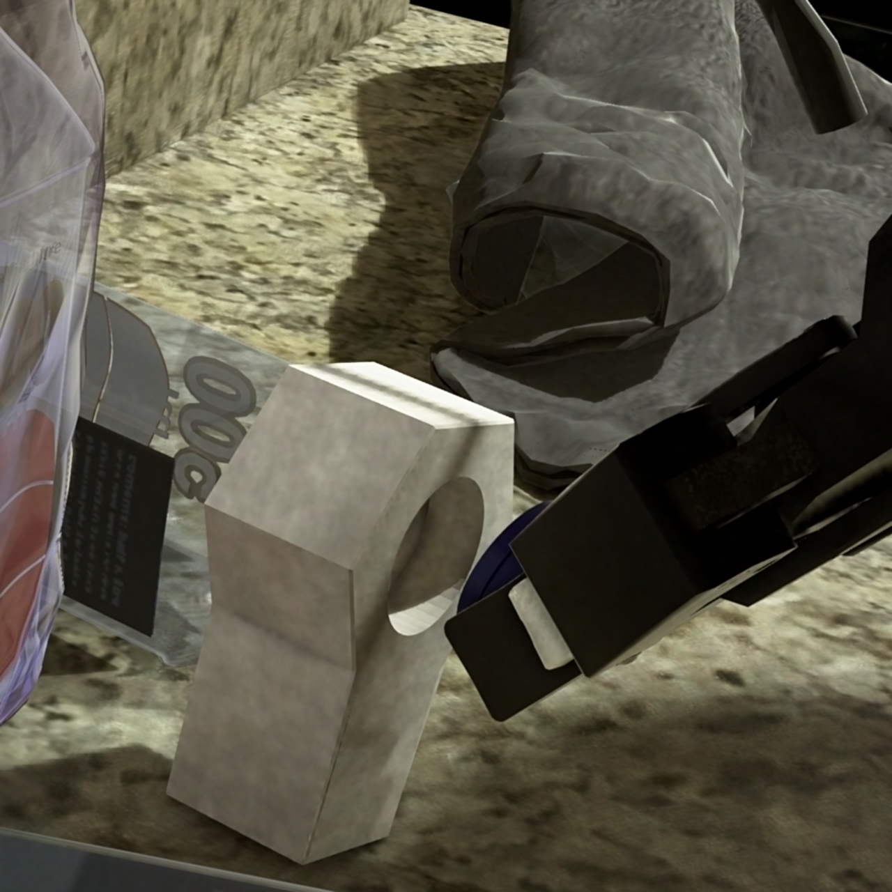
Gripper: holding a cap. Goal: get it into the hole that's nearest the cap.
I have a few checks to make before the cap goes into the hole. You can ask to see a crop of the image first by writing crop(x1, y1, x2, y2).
crop(280, 380, 590, 690)
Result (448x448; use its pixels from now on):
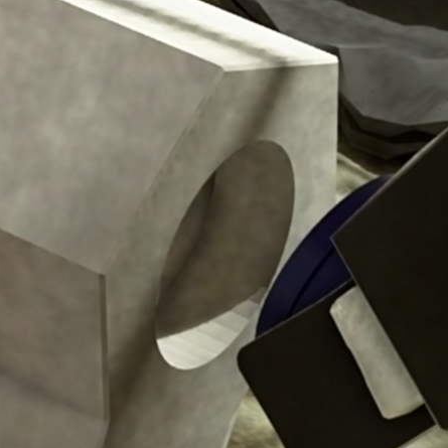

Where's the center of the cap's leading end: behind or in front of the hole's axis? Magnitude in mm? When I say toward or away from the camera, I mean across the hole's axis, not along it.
6 mm behind

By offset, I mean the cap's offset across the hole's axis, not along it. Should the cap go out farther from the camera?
No

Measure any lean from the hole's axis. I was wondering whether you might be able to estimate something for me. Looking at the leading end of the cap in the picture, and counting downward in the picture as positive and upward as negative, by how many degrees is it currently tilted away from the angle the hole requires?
-14°

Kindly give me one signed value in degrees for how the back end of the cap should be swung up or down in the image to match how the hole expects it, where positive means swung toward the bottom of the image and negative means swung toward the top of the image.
-14°

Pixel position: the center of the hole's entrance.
[226, 255]

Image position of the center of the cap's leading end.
[335, 268]

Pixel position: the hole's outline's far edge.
[274, 275]

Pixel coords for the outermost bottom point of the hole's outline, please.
[176, 368]

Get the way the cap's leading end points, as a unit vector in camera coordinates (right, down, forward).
[-0.72, -0.56, 0.41]

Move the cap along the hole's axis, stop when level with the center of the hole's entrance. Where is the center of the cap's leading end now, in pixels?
[256, 234]
